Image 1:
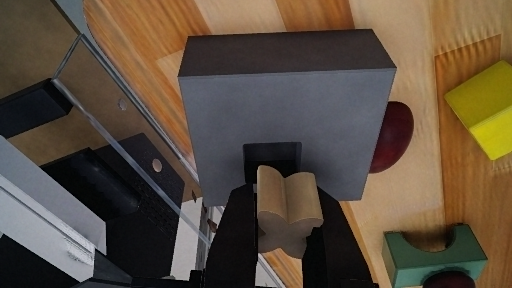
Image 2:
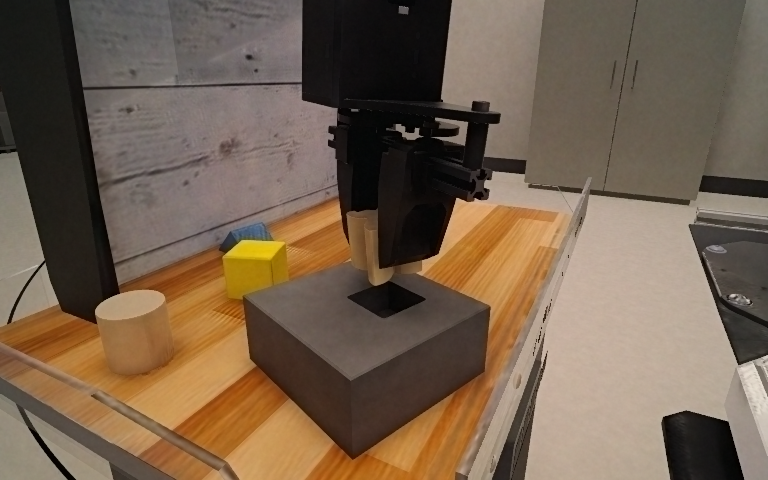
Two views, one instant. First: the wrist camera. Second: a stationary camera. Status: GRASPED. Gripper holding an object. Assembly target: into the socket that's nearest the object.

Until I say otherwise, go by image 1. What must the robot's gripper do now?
Swing the object's rear end 6° away from the camera, pivoting on its leading end. Turn it 13° counterclockwise, as seen from its rear end. Shift the object 2 mm left and 2 mm toward the camera. Then slide it straight in.
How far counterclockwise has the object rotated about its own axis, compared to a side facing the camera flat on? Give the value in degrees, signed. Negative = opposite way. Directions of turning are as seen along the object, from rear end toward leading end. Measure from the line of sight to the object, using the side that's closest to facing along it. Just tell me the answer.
-17
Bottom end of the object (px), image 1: x=280, y=189
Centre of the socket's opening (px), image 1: x=272, y=163
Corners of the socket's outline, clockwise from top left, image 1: x=242, y=143, x=302, y=141, x=299, y=181, x=245, y=184
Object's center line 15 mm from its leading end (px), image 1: x=282, y=215
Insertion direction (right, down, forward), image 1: [-0.03, -0.67, 0.74]
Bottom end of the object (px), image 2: x=386, y=267
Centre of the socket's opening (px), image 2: x=386, y=298
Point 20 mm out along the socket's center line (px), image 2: x=386, y=257
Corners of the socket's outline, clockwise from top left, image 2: x=345, y=296, x=388, y=280, x=427, y=299, x=383, y=319
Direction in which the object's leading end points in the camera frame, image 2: [0.06, 0.90, 0.43]
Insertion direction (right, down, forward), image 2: [0.00, 0.94, 0.35]
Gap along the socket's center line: 14 mm
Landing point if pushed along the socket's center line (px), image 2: x=386, y=294
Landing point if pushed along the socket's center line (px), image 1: x=277, y=167
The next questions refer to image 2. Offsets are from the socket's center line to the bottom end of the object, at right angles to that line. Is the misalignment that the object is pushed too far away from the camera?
Yes
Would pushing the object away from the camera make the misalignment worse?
Yes
